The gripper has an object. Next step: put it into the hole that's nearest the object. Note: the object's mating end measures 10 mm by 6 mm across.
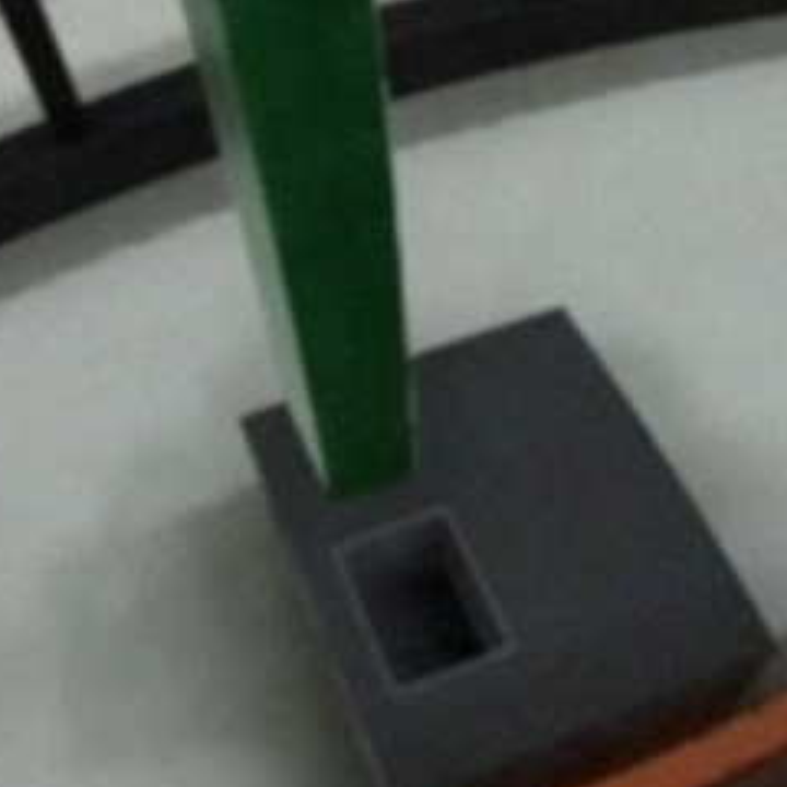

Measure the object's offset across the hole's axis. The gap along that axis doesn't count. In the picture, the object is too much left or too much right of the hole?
Too much left
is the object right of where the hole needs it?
no
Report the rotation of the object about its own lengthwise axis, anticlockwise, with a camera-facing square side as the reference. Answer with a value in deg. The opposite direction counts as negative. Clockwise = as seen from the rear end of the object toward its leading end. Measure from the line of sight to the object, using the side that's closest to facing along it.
13.3
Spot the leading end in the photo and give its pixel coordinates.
(354, 469)
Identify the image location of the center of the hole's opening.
(421, 597)
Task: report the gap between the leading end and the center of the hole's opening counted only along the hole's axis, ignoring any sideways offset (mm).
21 mm
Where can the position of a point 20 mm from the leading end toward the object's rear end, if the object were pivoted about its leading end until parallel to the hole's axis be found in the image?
(317, 266)
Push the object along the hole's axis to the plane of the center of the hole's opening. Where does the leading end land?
(376, 598)
